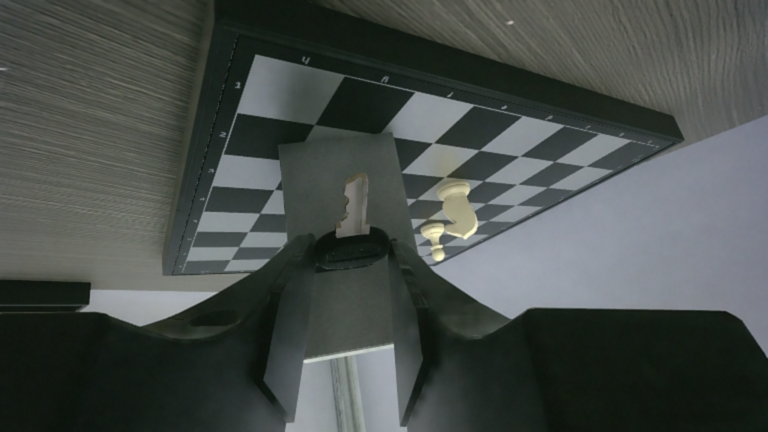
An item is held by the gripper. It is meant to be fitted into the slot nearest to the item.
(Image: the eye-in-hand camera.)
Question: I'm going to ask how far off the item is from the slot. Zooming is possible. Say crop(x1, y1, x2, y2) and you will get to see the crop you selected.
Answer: crop(260, 160, 470, 370)
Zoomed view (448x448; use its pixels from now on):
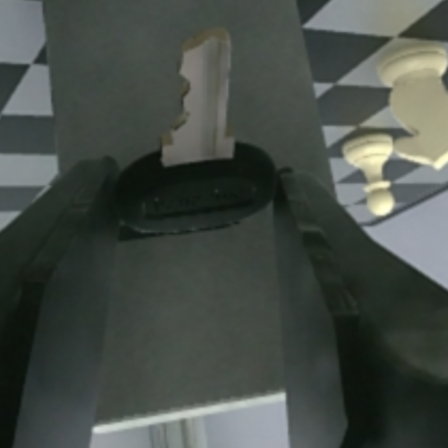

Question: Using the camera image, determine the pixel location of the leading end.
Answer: (196, 218)

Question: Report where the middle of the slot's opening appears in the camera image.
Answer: (174, 208)

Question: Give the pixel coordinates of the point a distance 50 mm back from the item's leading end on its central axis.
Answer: (198, 90)

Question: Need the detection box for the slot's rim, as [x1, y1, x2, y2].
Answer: [96, 173, 253, 244]

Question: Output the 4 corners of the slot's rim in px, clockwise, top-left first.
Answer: (96, 195), (244, 173), (253, 221), (102, 244)

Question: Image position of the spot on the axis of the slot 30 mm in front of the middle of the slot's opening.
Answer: (170, 163)

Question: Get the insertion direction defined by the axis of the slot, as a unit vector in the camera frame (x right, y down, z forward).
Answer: [-0.07, 0.36, 0.93]

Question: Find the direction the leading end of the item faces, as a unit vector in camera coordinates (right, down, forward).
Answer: [-0.08, 0.43, 0.90]

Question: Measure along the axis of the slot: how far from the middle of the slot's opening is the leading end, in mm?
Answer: 27 mm

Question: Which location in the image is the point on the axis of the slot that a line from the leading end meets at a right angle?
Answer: (171, 169)

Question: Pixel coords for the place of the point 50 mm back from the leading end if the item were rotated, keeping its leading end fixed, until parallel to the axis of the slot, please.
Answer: (194, 116)

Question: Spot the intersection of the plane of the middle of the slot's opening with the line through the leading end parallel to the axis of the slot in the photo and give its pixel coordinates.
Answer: (196, 251)

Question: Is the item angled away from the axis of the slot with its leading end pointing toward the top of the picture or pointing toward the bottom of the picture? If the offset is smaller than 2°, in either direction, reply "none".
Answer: Down

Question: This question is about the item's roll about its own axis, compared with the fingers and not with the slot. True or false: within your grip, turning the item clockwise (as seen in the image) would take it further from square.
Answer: False

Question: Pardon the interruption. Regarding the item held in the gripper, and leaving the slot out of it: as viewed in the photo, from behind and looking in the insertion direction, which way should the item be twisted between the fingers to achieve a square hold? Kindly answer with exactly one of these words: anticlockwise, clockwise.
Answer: clockwise

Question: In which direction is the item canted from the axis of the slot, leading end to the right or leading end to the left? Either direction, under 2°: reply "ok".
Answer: ok

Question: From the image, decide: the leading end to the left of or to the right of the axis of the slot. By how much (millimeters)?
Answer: Right, 5 mm

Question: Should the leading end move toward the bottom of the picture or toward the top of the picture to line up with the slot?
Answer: Up
